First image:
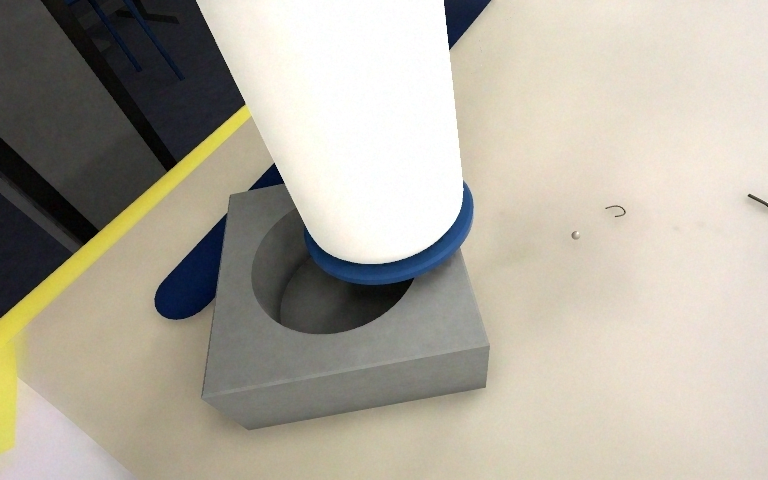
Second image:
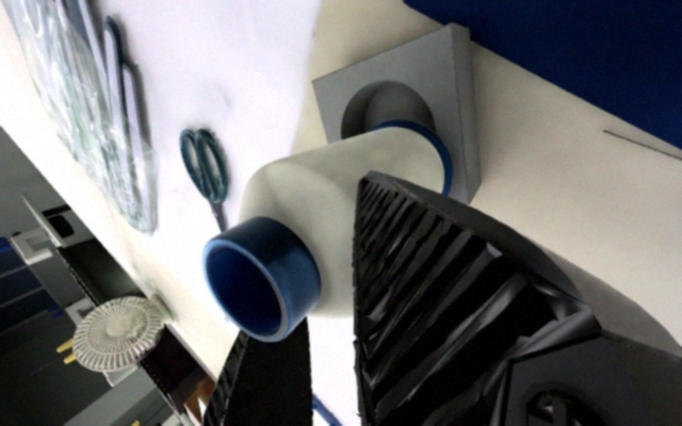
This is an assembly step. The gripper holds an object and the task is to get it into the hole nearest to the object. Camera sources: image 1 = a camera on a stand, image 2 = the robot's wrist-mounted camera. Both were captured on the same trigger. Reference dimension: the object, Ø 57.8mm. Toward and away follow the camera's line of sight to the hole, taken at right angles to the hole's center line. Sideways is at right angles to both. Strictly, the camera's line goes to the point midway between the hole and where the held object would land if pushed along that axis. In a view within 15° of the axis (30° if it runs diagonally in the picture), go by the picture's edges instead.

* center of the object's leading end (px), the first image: [387, 217]
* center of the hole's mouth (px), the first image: [334, 254]
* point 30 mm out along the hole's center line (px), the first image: [309, 194]
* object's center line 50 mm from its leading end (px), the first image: [349, 80]
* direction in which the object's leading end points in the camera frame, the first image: [0.21, 0.68, 0.71]
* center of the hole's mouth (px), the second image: [383, 137]
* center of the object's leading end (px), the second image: [398, 173]
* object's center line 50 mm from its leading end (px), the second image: [359, 204]
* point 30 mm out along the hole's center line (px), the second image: [355, 150]
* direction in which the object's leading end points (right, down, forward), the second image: [0.49, -0.37, 0.79]
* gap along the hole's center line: 5.0 mm
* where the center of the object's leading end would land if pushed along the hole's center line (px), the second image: [401, 171]
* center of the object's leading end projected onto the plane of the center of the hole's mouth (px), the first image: [389, 227]
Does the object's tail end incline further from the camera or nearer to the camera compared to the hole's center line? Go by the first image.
further
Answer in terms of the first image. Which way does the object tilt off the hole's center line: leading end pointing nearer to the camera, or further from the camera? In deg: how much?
nearer, 6.1°
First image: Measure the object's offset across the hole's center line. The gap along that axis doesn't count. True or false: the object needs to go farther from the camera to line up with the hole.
False
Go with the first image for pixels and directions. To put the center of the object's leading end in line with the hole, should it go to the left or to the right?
left
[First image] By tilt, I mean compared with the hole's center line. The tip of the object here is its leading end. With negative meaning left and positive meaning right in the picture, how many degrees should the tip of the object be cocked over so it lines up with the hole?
-1.7°
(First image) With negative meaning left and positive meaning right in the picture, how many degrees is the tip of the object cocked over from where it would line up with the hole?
1.7°
